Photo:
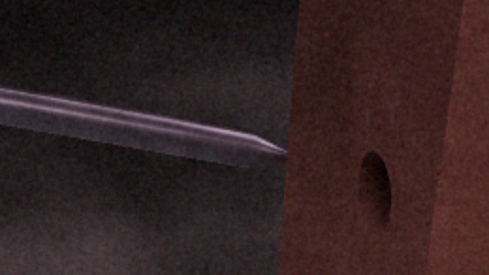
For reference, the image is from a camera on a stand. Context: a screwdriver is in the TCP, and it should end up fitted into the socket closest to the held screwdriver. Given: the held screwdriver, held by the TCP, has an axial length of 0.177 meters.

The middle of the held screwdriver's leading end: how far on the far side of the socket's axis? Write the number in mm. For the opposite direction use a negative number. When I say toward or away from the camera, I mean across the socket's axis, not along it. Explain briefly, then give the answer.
Leading end at (286, 155), socket at (374, 193)
Gap along the axis ≈ 8.9 mm
Pushed straight in, it lands at (361, 146)
Its miss has a component of 9.0 px further from the camera
Scale that way ≈ 3.36 px/mm
Offset = 9.0 / 3.36 = 2.7 mm
Answer: 2.7

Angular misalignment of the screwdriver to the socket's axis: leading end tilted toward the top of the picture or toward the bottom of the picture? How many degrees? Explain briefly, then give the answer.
Leading end at (286, 155)
20 mm back along its center line: (115, 127)
If it were straight, that would be at (116, 174)
The difference has a component of 47.3 px toward the top of the picture
At about 8.8 px/mm, that's 47.3 / 8.8 = 5.4 mm
Its rear end leans asin(5.4 / 20) = 16° that way, so its leading end points toward the bottom of the picture
Answer: Down, 16°

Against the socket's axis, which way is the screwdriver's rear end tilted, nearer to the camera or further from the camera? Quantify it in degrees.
Further, 4°

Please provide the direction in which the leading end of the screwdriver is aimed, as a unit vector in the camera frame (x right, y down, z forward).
[0.99, 0.16, 0.03]

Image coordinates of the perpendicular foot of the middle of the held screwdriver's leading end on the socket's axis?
(298, 202)
